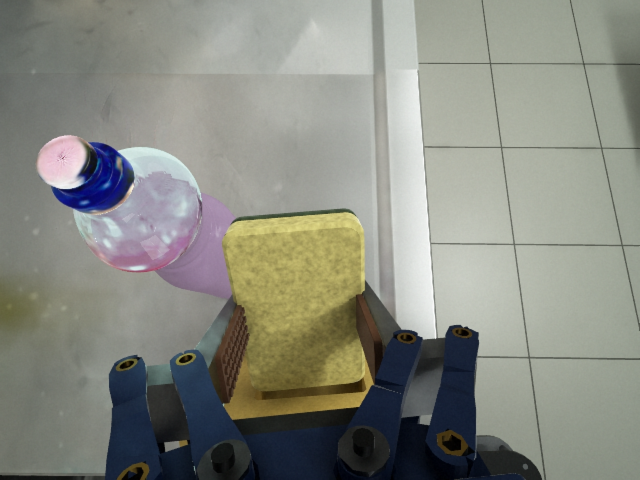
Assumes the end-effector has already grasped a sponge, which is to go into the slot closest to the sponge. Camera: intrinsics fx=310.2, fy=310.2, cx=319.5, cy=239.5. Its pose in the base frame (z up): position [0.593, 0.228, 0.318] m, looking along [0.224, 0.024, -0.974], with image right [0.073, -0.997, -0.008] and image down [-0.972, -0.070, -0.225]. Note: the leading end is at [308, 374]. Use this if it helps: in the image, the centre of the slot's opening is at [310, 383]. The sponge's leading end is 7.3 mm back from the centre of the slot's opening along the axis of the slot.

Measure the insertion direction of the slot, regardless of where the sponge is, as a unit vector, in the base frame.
[-0.90, -0.13, -0.42]
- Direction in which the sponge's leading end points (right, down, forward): [0.06, 0.91, 0.41]
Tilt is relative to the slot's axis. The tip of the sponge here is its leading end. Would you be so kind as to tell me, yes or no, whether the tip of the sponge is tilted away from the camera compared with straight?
Yes
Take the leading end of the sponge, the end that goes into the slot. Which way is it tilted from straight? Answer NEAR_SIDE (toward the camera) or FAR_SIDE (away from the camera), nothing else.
FAR_SIDE
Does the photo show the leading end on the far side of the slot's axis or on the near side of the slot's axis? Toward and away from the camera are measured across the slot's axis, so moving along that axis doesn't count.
Near side
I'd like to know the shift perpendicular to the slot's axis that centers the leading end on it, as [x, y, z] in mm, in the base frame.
[1.0, -0.2, -2.0]
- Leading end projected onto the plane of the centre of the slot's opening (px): [309, 385]
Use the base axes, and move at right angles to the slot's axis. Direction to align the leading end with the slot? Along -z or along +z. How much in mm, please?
2.0 mm -z
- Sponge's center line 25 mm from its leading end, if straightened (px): [305, 335]
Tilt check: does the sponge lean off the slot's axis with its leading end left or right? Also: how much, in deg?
1 deg right
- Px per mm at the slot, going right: 1.7
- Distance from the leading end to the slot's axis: 2.2 mm
